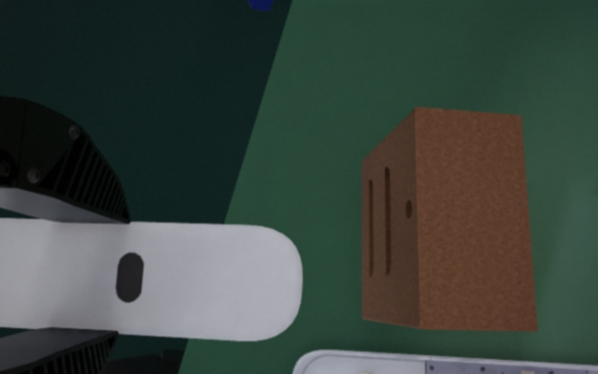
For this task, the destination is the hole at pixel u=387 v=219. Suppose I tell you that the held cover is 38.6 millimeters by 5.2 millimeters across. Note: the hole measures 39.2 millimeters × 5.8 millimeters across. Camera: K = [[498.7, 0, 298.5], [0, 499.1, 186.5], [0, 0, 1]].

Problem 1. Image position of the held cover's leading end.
(301, 284)
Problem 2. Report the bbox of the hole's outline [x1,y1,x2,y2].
[384, 167, 390, 275]
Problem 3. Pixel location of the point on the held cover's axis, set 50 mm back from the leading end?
(158, 278)
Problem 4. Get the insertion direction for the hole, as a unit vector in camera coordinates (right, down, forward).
[0.99, 0.06, 0.13]
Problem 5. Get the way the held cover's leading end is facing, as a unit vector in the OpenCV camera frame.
[0.99, 0.02, -0.13]
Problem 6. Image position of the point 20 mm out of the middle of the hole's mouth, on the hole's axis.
(332, 216)
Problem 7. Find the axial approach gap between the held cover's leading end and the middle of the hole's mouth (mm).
31 mm
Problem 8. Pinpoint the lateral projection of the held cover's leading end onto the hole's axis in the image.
(302, 215)
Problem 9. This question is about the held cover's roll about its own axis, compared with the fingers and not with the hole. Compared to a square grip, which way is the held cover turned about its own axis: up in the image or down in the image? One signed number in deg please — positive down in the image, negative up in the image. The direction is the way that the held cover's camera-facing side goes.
0.2
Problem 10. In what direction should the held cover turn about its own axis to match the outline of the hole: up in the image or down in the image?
Up
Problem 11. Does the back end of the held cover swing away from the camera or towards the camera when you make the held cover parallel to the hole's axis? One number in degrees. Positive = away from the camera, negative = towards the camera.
-14.9
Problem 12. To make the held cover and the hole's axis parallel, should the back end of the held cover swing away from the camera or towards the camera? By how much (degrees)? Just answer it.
Towards, 14.9°
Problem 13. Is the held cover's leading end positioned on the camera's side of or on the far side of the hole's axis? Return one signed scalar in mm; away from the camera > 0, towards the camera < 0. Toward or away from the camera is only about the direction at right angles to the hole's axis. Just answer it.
-5
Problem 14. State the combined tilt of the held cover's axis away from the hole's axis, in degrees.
14.9°
